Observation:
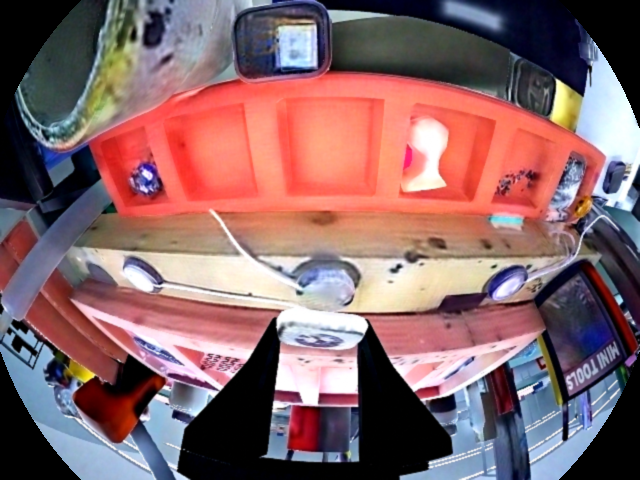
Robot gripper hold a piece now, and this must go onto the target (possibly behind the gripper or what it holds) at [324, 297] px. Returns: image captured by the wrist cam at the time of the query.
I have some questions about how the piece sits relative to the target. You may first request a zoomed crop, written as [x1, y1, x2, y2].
[240, 250, 380, 390]
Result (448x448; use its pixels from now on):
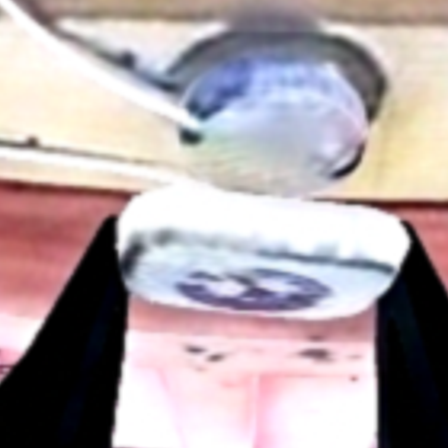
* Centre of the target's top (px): (270, 153)
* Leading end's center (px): (257, 232)
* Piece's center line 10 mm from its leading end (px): (254, 288)
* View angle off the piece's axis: 69 deg
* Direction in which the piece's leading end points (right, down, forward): [0.05, -0.75, 0.66]
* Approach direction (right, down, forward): [0.04, -0.65, 0.76]
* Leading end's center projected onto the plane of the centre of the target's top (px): (260, 152)

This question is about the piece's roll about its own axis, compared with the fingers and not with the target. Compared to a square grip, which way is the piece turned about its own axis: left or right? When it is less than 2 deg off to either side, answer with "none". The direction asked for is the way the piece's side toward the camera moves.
Right

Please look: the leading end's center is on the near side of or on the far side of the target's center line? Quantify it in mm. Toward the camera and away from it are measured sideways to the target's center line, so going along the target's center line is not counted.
Near side, 0.3 mm

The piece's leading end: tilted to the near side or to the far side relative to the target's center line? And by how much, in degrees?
Near side, 8 deg

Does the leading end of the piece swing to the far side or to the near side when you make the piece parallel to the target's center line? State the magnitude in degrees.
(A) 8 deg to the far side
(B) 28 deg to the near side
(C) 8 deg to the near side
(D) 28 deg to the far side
A

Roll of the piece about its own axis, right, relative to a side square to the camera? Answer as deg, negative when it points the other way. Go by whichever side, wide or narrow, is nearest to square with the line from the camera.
9
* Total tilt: 8 deg
